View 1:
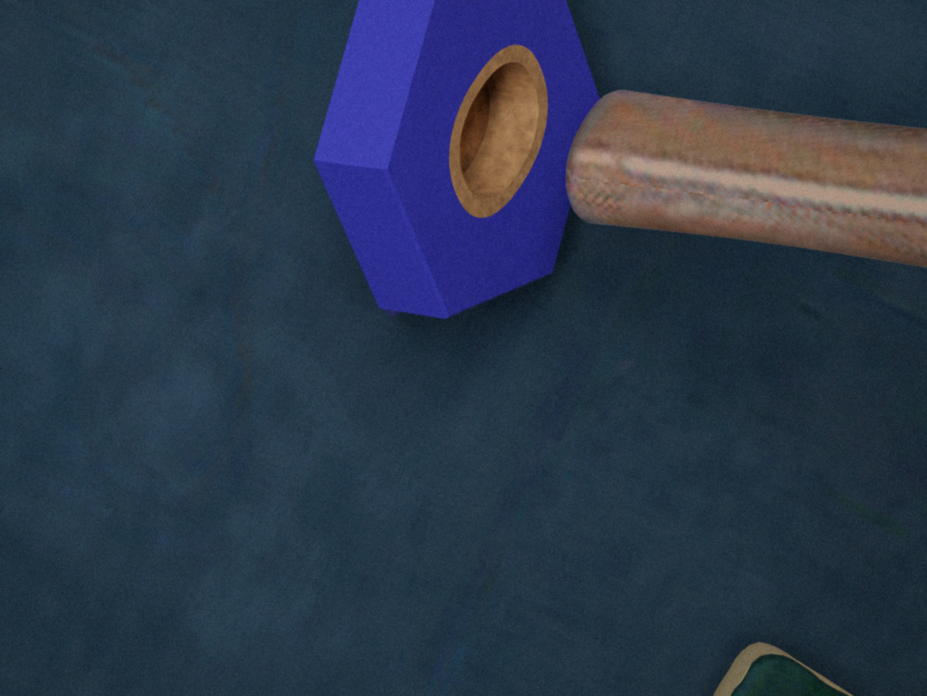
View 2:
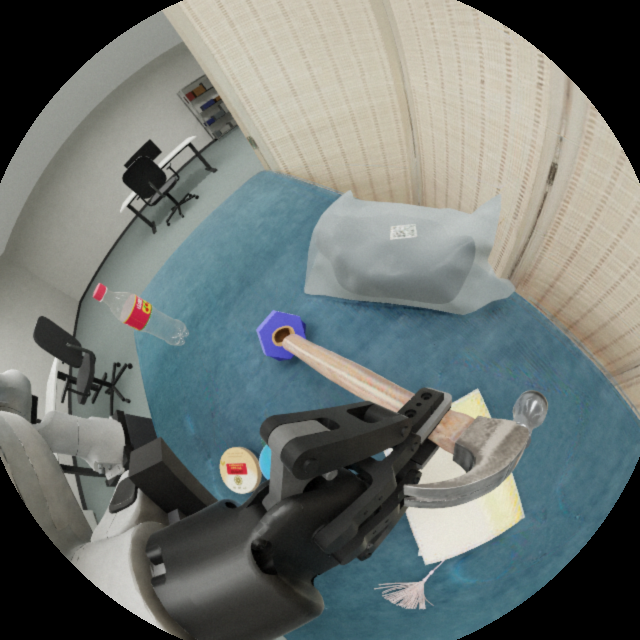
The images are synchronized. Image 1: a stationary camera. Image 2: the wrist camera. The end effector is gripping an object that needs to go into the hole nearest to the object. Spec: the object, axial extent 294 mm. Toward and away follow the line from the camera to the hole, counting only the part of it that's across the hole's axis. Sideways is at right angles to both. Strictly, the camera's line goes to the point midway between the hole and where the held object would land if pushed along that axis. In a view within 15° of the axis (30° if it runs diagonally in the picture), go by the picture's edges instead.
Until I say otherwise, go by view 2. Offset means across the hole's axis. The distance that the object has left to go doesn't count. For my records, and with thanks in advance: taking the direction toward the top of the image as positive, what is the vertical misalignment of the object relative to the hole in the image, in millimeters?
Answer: -2.0 mm
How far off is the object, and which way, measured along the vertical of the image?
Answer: 2.0 mm toward the bottom
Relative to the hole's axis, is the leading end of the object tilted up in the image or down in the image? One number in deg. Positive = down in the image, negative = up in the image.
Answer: -1
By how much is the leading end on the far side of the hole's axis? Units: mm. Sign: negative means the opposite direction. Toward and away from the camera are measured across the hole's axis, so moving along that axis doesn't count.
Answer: 5.9
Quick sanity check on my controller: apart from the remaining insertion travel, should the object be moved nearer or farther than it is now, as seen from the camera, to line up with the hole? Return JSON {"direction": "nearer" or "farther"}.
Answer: {"direction": "nearer"}
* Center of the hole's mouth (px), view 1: (499, 131)
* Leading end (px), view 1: (597, 155)
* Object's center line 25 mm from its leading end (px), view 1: (714, 170)
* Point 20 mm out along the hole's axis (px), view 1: (589, 141)
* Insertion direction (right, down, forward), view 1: [-0.83, -0.14, 0.54]
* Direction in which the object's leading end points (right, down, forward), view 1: [-0.83, -0.15, 0.54]
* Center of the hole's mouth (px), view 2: (283, 336)
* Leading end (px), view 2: (291, 341)
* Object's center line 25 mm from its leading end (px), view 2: (298, 346)
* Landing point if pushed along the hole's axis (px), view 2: (286, 339)
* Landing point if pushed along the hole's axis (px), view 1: (514, 145)
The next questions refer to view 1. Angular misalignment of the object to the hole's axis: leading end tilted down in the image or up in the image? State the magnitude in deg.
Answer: 1° up
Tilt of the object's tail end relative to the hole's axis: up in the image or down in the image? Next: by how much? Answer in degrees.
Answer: 1° down
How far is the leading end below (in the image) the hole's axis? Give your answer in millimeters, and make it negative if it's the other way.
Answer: 2.4
